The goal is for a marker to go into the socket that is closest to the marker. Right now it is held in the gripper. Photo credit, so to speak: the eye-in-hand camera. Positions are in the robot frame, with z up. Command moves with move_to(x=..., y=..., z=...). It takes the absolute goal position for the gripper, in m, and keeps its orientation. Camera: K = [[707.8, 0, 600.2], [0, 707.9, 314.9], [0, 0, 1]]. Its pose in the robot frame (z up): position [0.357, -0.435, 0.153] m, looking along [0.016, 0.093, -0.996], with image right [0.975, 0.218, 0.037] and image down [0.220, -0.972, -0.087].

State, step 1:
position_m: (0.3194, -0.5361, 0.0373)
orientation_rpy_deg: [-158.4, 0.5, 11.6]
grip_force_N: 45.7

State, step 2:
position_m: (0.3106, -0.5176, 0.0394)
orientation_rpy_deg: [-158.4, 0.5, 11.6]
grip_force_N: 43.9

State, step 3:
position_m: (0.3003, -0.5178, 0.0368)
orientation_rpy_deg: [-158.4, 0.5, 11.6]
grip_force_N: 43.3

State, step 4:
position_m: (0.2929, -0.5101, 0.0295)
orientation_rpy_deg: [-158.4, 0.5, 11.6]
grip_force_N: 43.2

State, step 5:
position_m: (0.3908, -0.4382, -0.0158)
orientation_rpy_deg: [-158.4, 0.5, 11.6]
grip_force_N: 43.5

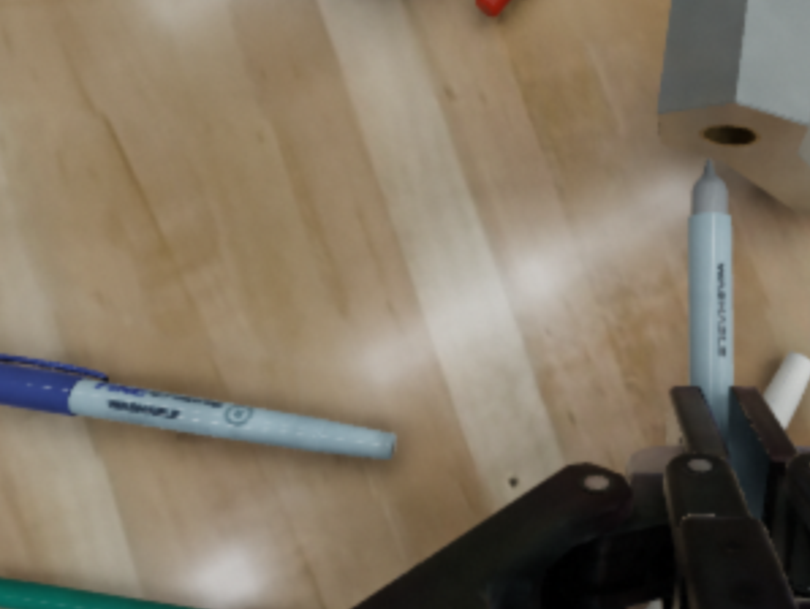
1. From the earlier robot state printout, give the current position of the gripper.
(0.3908, -0.4382, -0.0158)
